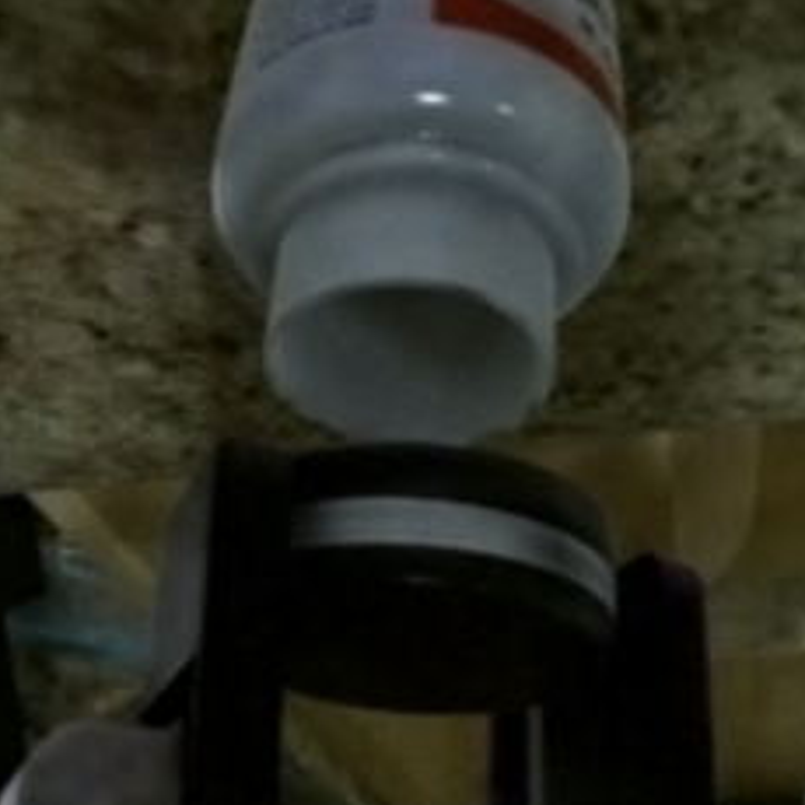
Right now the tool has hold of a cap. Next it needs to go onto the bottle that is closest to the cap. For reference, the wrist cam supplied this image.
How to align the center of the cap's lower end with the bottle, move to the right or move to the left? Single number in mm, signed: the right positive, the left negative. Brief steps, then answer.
Leading end at x=420, y=531, bottle at x=408, y=372
Gap along the axis ≈ 17.1 mm
Pushed straight on, it lands at x=426, y=394
Its miss has a component of 19.1 px to the right
Scale that way ≈ 9.15 px/mm
Offset = 19.1 / 9.15 = 2.1 mm
So: -2.1
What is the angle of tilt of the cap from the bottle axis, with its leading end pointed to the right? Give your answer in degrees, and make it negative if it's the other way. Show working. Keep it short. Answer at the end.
Leading end at x=420, y=531
10 mm back along its center line: x=413, y=622
If it were straight, that would be at x=416, y=620
The difference has a component of 2.6 px to the left
At about 10.05 px/mm, that's 2.6 / 10.05 = 0.3 mm
Its back end leans asin(0.3 / 10) = 2° that way, so its leading end points to the right
So: 2
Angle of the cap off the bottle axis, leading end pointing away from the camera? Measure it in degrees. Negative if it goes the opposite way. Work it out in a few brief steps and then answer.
If it were straight, the cap would be seen about 62° from end-on
It's seen about 66° from end-on
Its back end leans 66 - 62 = 4° further from the camera, so its leading end points nearer to the camera
So: -4
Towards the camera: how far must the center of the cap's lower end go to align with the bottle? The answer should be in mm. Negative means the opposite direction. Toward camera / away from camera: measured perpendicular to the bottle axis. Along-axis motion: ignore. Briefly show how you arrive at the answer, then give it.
Leading end at x=420, y=531, bottle at x=408, y=372
Gap along the axis ≈ 17.1 mm
Pushed straight on, it lands at x=426, y=394
Its miss has a component of 20.9 px further from the camera
Scale that way ≈ 5.24 px/mm
Offset = 20.9 / 5.24 = 4.0 mm
So: 4.0
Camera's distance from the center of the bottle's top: 13.0 cm
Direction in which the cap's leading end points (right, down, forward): [0.04, -0.87, 0.48]
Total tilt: 4 degrees
